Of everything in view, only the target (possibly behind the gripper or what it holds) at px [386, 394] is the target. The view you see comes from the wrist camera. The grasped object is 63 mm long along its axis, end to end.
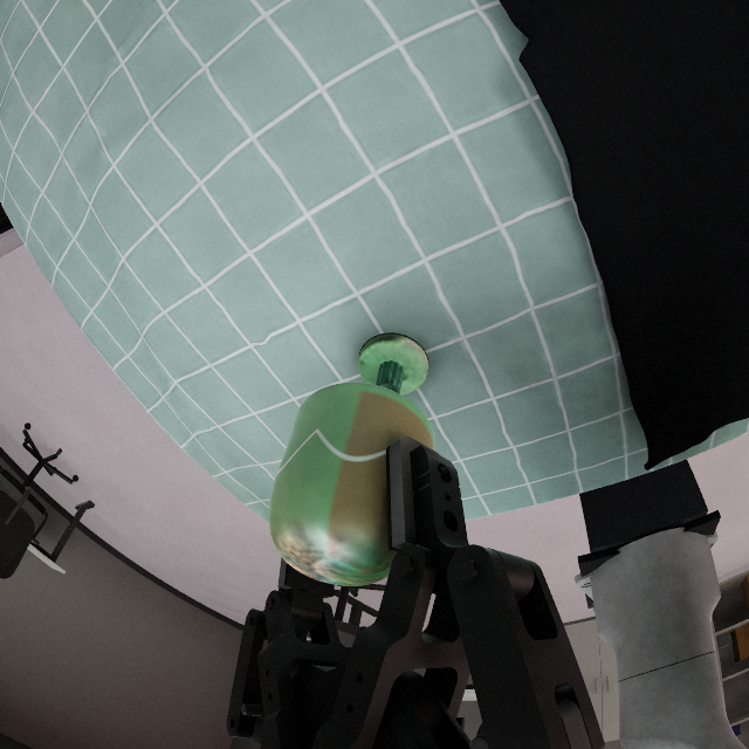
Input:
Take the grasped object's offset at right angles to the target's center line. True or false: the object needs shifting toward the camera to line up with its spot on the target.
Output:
False
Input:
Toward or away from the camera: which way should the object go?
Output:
Away from the camera
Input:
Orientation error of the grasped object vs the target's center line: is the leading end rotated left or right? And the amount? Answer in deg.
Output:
0 deg
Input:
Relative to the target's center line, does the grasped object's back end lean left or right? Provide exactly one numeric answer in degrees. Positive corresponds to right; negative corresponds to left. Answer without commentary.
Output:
0
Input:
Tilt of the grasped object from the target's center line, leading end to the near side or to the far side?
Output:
far side
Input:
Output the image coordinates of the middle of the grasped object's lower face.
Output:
(363, 438)
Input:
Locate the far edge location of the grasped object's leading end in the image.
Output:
(354, 480)
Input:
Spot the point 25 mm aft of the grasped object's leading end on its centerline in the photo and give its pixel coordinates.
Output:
(352, 483)
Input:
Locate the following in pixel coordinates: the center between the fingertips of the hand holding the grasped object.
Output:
(357, 492)
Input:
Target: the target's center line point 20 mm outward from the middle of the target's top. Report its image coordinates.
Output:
(380, 422)
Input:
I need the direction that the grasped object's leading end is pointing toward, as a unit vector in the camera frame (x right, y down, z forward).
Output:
[0.15, -0.57, 0.81]
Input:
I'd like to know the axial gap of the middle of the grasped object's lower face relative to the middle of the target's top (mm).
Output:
34.8
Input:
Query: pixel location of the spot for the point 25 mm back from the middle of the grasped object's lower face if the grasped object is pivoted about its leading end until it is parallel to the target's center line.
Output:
(351, 485)
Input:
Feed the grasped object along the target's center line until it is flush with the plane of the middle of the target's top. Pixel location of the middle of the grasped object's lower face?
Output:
(376, 386)
